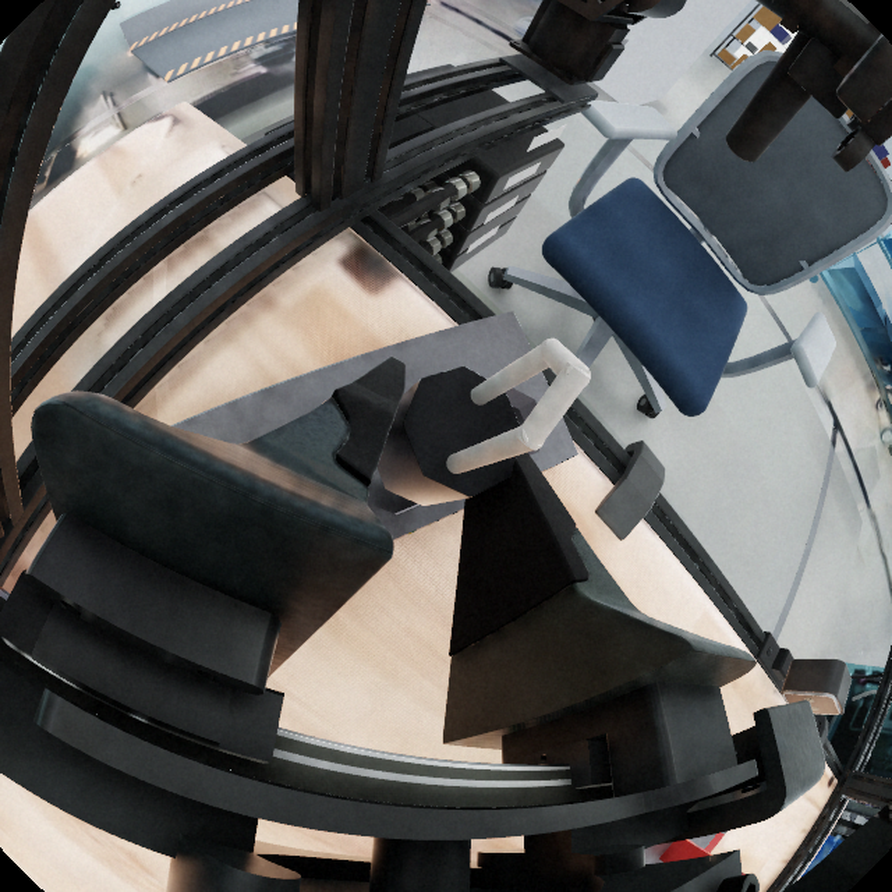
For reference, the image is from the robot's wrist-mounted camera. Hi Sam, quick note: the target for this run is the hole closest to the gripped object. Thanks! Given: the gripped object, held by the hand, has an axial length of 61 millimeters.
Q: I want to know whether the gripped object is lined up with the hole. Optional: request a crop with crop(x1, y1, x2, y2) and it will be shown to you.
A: crop(320, 270, 670, 620)
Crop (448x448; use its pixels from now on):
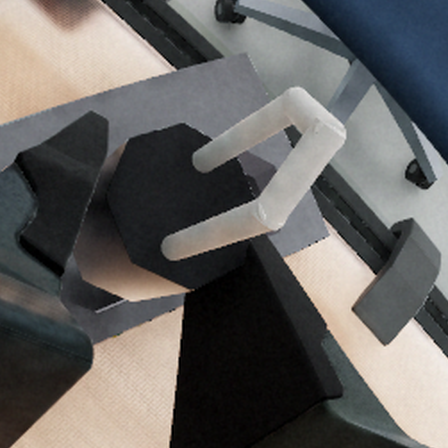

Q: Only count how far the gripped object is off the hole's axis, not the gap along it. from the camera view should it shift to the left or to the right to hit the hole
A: to the left

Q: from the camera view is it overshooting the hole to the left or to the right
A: to the right

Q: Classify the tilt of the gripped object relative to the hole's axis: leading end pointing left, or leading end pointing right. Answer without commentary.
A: left

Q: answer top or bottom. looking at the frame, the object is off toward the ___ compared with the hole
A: top

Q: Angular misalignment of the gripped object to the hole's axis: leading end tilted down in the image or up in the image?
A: down

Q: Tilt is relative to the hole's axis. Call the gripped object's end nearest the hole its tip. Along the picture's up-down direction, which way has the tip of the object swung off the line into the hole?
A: Downward

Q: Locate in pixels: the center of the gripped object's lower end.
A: [129, 232]

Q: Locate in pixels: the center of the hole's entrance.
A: [96, 257]

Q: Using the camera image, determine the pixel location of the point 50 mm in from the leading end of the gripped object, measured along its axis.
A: [278, 157]

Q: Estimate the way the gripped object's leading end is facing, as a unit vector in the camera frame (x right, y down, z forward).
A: [-0.42, 0.20, 0.89]

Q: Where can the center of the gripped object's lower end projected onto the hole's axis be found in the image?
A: [121, 237]

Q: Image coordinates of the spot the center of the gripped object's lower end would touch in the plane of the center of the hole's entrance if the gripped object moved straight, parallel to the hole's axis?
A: [103, 253]

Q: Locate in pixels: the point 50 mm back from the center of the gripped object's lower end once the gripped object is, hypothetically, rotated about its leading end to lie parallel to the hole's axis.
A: [221, 160]
